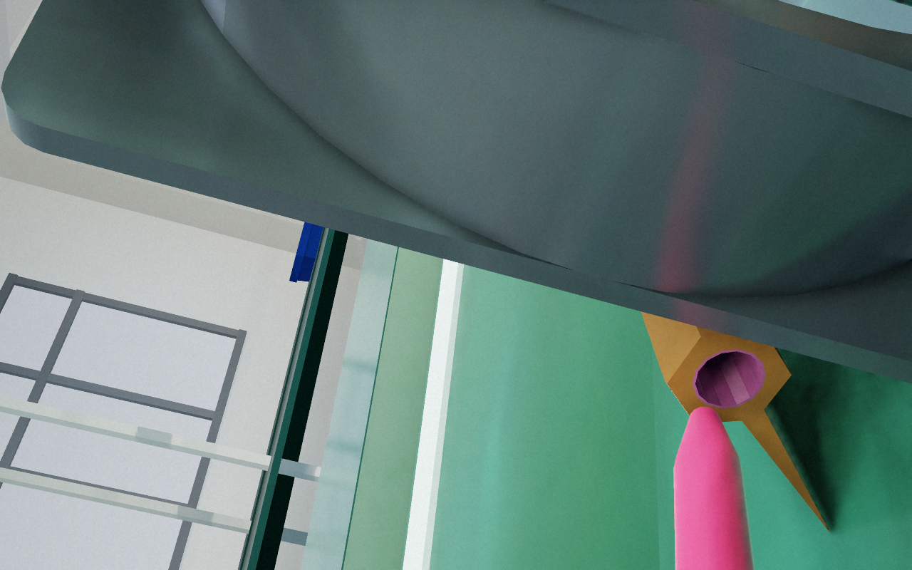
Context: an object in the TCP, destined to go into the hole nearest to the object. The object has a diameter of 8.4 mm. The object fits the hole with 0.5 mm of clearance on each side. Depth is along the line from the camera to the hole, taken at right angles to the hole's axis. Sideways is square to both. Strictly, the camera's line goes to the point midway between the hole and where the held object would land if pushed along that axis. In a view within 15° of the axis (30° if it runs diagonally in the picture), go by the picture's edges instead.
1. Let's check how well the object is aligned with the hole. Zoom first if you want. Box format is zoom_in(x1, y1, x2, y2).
zoom_in(510, 220, 860, 570)
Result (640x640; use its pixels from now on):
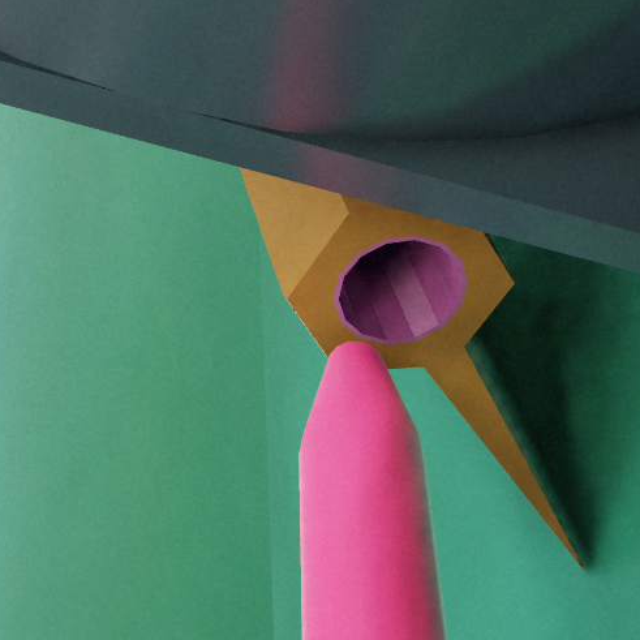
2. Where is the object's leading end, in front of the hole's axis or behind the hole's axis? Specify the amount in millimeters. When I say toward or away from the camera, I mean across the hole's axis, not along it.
behind, 0.7 mm
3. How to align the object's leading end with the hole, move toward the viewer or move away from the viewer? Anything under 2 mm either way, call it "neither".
neither
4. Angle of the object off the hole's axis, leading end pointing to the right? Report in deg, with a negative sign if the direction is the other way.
8.7
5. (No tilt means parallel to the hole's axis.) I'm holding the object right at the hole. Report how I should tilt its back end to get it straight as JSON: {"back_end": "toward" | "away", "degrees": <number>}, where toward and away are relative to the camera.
{"back_end": "away", "degrees": 9.5}
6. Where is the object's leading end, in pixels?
x=355, y=363
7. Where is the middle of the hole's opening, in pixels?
x=400, y=291
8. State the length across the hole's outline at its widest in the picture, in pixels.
125 px
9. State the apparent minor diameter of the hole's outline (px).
96 px
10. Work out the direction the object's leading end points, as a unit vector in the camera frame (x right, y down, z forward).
[0.19, -0.42, 0.89]
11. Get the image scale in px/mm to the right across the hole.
13.4
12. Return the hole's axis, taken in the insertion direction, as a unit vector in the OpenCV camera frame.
[-0.02, -0.50, 0.86]
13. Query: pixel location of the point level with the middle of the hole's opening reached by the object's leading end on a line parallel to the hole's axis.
x=338, y=321
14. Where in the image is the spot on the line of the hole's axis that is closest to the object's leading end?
x=419, y=333
